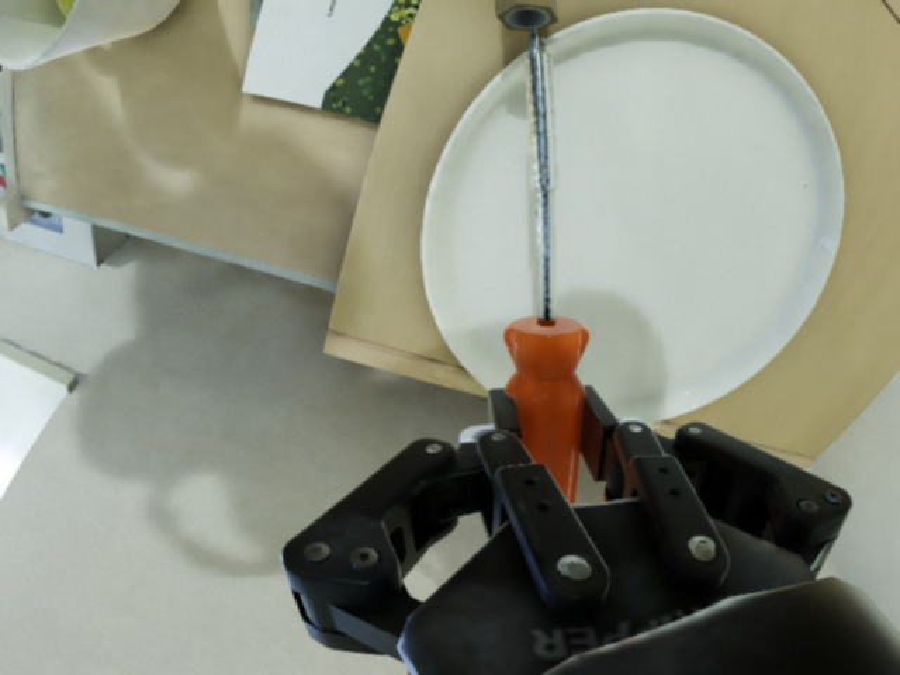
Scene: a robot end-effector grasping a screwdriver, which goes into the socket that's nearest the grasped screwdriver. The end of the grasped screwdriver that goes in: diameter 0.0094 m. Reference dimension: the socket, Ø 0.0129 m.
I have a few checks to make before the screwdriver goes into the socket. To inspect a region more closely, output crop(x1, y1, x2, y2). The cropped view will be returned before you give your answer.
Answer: crop(440, 0, 600, 160)
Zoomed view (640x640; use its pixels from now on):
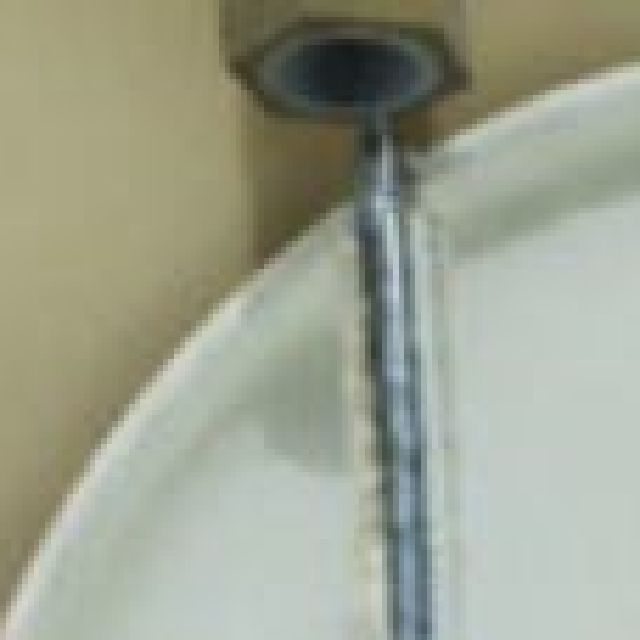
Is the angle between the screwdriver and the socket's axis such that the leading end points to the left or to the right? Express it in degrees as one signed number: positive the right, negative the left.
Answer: -0.4
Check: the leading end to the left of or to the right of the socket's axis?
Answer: Right
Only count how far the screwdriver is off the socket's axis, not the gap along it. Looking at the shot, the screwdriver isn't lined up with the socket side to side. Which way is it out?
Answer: Right
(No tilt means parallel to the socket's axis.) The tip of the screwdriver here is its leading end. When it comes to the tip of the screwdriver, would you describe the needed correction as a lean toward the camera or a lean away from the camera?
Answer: Away
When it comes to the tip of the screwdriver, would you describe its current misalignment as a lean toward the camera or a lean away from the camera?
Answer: Toward
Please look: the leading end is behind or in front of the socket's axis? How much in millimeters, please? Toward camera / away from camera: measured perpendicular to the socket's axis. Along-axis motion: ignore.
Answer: 3 mm in front
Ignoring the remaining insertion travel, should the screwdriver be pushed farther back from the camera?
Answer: Yes.
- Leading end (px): (378, 110)
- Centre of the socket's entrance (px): (349, 74)
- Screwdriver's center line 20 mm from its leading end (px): (396, 321)
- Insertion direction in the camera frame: [-0.02, -0.98, -0.20]
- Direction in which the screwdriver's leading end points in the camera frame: [-0.05, -0.95, -0.30]
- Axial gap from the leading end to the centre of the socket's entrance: 6 mm
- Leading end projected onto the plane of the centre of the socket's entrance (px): (373, 57)
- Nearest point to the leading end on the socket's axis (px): (353, 126)
